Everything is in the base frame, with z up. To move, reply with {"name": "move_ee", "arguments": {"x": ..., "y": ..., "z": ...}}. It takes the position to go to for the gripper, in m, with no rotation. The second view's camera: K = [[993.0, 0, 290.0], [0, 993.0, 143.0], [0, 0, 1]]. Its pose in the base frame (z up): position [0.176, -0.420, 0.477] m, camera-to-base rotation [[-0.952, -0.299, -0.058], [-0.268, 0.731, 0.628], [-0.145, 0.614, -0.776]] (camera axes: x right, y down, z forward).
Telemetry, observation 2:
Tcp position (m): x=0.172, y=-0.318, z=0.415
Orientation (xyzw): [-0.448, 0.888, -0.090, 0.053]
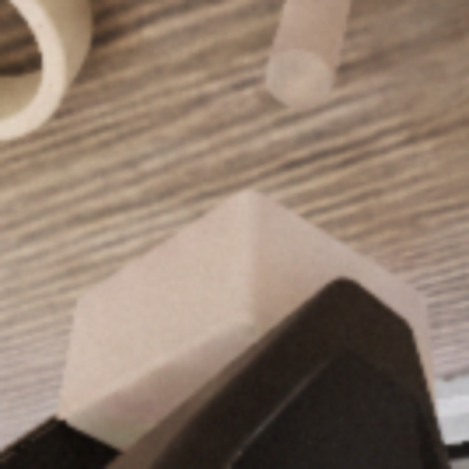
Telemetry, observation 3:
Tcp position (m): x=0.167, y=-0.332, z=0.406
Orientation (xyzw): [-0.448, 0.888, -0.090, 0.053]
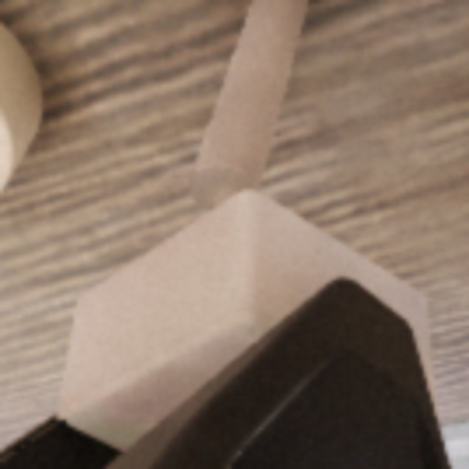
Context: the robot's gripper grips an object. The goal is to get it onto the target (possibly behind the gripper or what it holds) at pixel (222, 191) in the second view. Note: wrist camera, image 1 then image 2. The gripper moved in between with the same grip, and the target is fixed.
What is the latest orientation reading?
[-0.448, 0.888, -0.090, 0.053]
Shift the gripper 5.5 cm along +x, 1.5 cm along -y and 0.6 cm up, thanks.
{"name": "move_ee", "arguments": {"x": 0.222, "y": -0.347, "z": 0.412}}
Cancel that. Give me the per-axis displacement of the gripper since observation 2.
x=-0.005, y=-0.014, z=-0.009
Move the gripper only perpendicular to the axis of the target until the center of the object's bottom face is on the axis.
{"name": "move_ee", "arguments": {"x": 0.174, "y": -0.333, "z": 0.406}}
